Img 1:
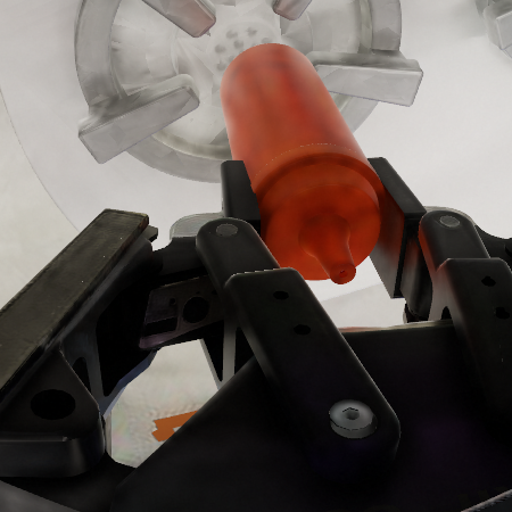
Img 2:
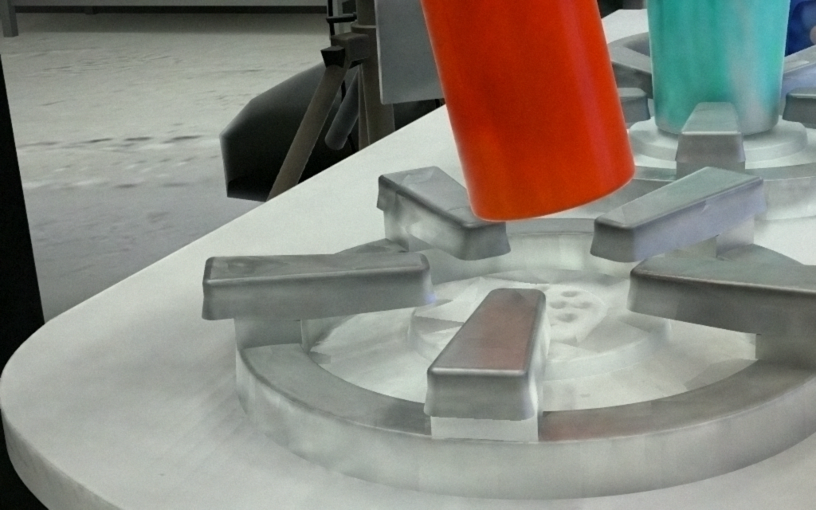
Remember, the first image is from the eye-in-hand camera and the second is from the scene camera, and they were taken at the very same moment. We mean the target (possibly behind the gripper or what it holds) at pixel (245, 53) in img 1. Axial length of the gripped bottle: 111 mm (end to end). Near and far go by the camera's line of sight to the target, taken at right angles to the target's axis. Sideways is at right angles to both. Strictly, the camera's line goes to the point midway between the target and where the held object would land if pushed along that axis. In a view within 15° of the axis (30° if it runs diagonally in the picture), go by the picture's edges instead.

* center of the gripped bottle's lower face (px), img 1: (269, 90)
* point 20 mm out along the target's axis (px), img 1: (256, 79)
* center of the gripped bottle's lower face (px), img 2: (554, 194)
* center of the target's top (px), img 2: (537, 302)
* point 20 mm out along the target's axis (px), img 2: (534, 214)
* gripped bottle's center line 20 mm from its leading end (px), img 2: (531, 104)
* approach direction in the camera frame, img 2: [0.06, 0.95, 0.31]
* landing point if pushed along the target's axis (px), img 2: (557, 299)
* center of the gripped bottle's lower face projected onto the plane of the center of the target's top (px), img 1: (256, 58)

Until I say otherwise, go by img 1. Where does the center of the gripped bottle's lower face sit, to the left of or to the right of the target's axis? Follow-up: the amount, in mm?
right, 2.9 mm

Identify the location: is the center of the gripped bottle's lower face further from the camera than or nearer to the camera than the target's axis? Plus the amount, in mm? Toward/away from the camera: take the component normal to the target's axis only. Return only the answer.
further, 3.9 mm

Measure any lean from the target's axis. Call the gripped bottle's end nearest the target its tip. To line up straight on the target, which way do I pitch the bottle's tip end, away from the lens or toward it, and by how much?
Toward the lens, 12.8°

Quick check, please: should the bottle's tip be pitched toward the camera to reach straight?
Yes

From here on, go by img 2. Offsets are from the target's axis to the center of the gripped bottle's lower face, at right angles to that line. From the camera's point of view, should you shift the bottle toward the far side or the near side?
The near side
